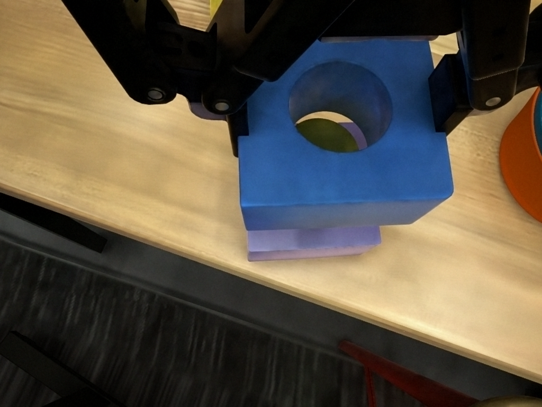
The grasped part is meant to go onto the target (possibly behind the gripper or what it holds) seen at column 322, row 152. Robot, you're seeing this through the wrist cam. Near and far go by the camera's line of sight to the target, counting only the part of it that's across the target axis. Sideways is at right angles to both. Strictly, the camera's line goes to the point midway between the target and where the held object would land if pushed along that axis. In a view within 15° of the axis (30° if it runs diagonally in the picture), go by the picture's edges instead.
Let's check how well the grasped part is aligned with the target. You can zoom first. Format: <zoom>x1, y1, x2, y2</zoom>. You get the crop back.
<zoom>180, 70, 440, 330</zoom>
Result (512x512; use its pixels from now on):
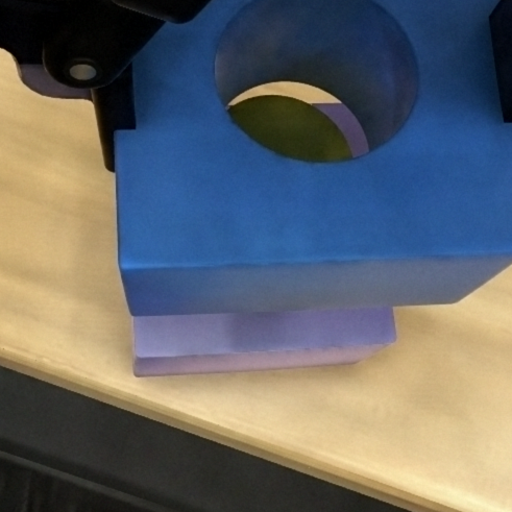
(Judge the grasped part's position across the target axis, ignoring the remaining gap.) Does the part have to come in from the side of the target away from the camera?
No
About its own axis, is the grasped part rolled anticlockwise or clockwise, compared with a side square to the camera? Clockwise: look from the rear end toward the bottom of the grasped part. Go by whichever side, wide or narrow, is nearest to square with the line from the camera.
Anticlockwise
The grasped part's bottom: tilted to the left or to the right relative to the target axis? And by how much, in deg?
4° right
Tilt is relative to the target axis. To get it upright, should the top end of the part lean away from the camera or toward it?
away
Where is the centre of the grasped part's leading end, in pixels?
(286, 153)
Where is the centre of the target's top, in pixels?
(280, 162)
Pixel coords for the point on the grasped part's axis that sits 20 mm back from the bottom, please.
(300, 113)
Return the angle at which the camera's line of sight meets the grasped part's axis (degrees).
26
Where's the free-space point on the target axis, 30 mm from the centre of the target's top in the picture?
(310, 103)
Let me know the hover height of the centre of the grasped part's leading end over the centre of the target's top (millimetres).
8.8
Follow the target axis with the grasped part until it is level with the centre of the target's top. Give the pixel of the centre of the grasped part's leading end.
(278, 168)
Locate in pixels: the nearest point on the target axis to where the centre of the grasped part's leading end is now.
(288, 147)
